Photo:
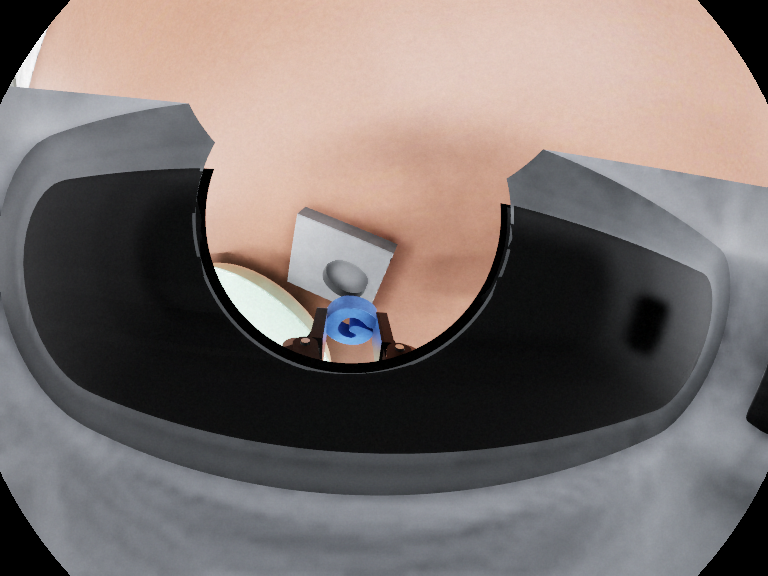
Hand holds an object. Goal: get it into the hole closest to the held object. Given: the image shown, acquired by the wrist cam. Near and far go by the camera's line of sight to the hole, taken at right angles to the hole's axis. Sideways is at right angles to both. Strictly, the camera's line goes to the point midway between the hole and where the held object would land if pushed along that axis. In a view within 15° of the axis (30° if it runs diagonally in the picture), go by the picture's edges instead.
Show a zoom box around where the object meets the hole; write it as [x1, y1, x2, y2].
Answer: [300, 220, 450, 370]
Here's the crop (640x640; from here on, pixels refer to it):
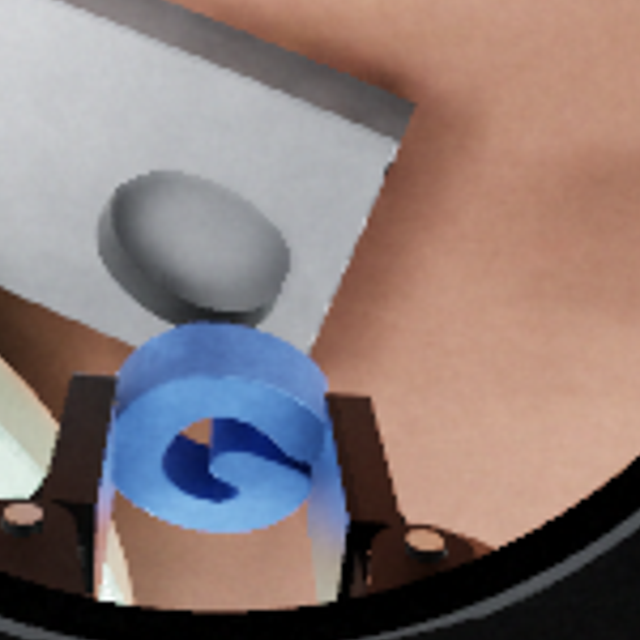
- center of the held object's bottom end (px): (218, 400)
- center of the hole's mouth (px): (191, 254)
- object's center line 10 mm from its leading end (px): (217, 447)
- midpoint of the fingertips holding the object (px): (215, 444)
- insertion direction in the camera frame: [0.24, -0.60, 0.76]
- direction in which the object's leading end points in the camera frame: [-0.07, -0.60, 0.79]
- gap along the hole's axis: 34.7 mm
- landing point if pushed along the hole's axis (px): (285, 262)
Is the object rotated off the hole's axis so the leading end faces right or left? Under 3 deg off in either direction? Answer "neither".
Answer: left
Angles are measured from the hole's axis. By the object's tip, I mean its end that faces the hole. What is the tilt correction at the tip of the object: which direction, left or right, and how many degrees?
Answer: Right, 16°
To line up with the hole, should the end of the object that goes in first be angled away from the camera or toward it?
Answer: toward
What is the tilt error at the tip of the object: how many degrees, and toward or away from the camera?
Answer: 9° away from the camera
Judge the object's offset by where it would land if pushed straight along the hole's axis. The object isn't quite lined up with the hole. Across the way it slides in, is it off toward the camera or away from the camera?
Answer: toward
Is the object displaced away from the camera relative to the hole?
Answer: No
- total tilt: 18 deg
